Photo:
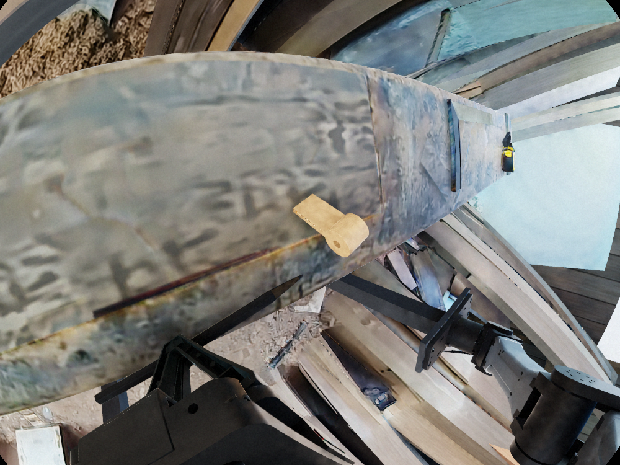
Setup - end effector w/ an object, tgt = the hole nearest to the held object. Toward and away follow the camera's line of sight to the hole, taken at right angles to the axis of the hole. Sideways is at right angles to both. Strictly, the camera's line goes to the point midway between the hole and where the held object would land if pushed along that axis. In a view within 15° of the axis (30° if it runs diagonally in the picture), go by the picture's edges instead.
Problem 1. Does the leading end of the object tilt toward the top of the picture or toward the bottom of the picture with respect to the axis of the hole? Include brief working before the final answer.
Leading end at x=302, y=274
50 mm back along its center line: x=227, y=323
If it were straight, that would be at x=235, y=334
The difference has a component of 13.6 px toward the top of the picture
At about 1.88 px/mm, that's 13.6 / 1.88 = 7.2 mm
Its rear end leans asin(7.2 / 50) = 8° that way, so its leading end points toward the bottom of the picture
Final answer: down
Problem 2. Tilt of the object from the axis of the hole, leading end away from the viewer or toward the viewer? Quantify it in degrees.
6° toward
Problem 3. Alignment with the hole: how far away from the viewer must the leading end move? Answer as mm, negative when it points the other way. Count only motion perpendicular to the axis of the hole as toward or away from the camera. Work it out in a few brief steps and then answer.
Leading end at x=302, y=274, hole at x=336, y=244
Gap along the axis ≈ 29.1 mm
Pushed straight in, it lands at x=336, y=243
Its miss has a component of 0.3 px toward the viewer
Scale that way ≈ 0.76 px/mm
Offset = 0.3 / 0.76 = 0.4 mm
Final answer: +0.4
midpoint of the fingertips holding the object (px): x=178, y=350
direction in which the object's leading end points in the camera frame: [0.81, -0.51, 0.29]
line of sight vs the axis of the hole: 62°
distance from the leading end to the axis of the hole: 0.5 mm
